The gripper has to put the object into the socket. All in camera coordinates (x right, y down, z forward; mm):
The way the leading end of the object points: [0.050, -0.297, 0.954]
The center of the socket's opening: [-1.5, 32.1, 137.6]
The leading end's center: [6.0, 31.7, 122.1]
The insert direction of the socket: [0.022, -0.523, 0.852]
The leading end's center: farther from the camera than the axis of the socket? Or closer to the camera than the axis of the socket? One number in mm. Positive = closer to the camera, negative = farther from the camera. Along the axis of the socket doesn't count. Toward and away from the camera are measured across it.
8.4
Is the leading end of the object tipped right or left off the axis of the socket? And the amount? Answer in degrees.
Right, 2°
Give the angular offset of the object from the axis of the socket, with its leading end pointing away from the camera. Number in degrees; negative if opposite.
14
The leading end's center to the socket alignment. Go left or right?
Left
